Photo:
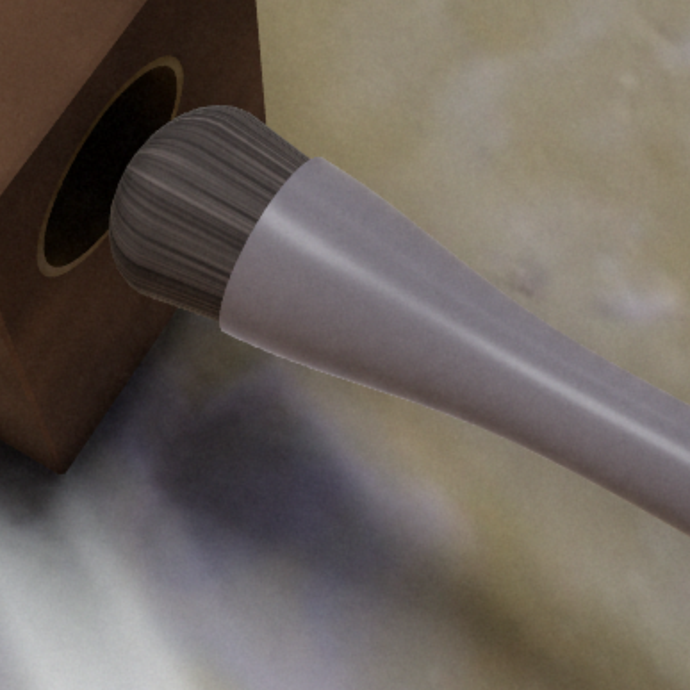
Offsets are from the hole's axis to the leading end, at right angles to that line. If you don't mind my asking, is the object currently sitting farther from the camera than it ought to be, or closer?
closer

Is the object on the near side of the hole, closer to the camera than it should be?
Yes

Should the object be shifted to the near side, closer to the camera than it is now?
No

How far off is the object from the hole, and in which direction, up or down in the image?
0.6 mm up

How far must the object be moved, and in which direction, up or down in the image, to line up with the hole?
0.6 mm down

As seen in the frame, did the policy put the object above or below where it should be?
Above
